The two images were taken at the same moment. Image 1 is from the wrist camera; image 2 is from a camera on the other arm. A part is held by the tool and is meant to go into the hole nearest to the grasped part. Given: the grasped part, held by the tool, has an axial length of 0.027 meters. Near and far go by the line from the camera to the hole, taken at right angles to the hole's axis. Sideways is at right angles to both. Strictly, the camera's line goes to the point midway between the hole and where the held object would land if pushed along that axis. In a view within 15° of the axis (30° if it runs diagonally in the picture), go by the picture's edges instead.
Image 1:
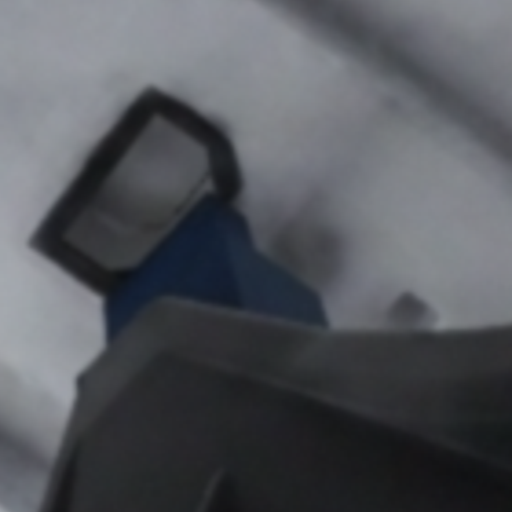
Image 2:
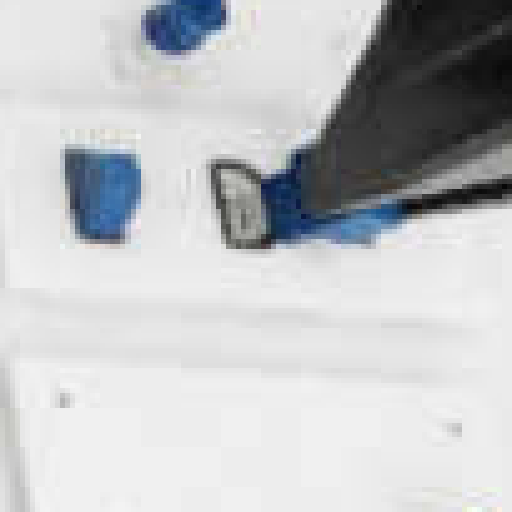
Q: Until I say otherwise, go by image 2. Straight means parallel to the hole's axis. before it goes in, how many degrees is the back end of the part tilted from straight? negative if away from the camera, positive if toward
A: -13.0°
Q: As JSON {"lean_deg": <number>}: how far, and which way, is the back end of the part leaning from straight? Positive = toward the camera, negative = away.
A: {"lean_deg": -13.0}
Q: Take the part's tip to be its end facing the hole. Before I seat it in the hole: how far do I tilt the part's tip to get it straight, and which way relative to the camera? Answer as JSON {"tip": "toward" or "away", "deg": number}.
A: {"tip": "away", "deg": 13.0}
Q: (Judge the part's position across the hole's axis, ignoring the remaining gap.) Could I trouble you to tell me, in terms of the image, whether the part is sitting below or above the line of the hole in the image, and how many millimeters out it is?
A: Below, 5.5 mm
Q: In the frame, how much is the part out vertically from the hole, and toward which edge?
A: 5.5 mm, toward the bottom edge
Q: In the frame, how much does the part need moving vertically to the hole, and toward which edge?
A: 5.5 mm, toward the top edge
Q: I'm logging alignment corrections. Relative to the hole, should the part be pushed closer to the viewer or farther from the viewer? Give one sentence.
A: It should be pushed closer to the viewer.
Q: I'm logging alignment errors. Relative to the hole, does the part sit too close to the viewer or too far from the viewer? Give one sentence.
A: It sits too far from the viewer.
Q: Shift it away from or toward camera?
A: Toward
